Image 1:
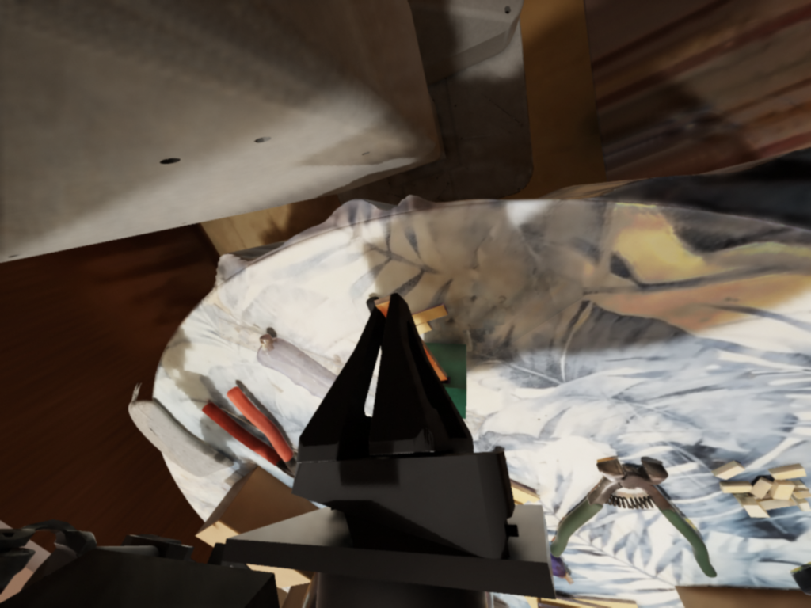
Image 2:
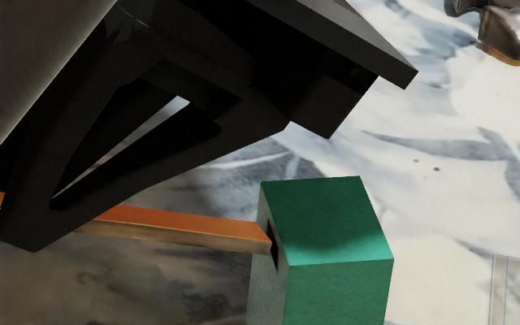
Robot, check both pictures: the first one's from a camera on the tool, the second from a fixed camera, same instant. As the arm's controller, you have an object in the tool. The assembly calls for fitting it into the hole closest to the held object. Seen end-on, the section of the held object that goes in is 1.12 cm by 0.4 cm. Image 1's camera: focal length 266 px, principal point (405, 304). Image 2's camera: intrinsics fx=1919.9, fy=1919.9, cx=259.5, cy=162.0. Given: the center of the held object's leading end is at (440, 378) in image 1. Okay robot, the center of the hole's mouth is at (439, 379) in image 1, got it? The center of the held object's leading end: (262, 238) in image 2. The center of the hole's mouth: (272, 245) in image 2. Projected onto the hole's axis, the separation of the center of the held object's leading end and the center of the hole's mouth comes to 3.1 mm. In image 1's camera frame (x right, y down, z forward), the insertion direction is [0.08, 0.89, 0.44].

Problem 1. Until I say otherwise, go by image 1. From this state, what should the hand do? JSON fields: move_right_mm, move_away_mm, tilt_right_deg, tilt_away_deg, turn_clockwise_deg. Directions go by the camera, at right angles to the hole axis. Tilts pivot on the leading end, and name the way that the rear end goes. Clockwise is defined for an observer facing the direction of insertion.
{"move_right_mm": -1.0, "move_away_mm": 2.1, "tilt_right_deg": 18, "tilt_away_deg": 23, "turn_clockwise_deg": 3}
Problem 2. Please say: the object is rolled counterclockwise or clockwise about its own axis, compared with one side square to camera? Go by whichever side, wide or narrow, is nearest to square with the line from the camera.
clockwise
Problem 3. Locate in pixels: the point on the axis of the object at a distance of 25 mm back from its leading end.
(428, 363)
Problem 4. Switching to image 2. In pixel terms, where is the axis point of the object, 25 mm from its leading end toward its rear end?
(194, 230)
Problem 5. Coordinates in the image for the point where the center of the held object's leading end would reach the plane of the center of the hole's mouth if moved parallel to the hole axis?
(272, 237)
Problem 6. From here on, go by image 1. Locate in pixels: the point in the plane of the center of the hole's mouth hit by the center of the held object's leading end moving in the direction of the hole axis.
(440, 381)
